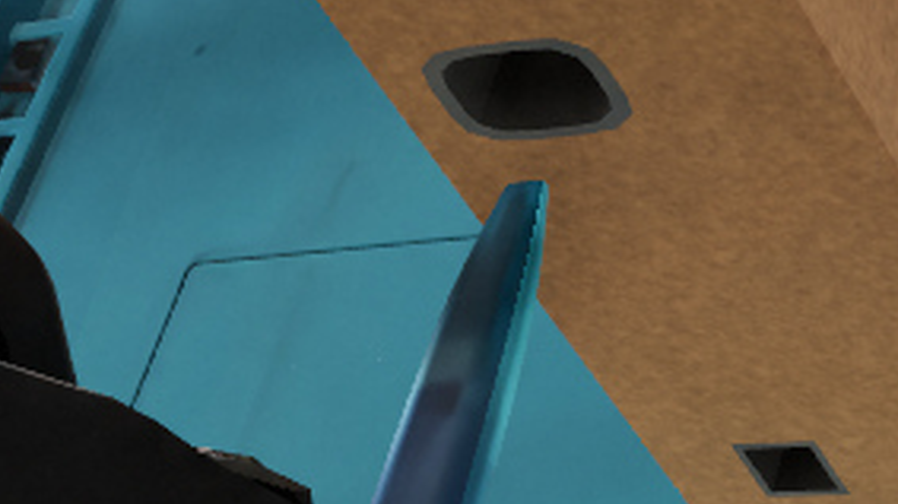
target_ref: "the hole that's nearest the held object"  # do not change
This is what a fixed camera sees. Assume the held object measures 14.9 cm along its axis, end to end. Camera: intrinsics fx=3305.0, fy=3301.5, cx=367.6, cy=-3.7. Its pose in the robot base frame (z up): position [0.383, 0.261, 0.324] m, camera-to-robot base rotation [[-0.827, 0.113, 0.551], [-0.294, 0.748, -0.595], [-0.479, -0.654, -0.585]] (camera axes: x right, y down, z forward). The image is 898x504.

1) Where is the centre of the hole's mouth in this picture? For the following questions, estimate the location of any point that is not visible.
[526, 90]

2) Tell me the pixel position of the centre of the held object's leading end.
[527, 186]

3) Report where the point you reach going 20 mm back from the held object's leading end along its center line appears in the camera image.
[457, 409]

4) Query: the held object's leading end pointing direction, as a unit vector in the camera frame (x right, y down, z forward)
[0.28, -0.76, 0.58]

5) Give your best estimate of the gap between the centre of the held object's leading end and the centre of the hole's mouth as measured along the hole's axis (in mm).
7.3 mm

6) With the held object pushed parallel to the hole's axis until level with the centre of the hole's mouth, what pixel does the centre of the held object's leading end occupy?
[552, 111]

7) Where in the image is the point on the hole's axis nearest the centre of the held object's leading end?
[500, 165]

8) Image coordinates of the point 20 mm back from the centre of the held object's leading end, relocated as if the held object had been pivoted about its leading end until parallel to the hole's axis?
[453, 405]

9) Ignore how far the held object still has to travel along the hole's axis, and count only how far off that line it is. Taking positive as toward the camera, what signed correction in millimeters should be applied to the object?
+1.4 mm

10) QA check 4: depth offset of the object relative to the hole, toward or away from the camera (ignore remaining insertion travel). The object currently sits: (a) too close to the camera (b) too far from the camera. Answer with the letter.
b

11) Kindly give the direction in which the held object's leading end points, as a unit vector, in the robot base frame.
[0.01, -1.00, 0.03]

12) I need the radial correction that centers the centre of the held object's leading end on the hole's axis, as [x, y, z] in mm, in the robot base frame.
[1.0, 0.0, 2.6]

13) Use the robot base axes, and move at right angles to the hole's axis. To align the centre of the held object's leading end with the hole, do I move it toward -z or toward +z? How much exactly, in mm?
+z, 2.6 mm

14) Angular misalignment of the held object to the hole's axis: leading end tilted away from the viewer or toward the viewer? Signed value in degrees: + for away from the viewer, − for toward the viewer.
-0.9
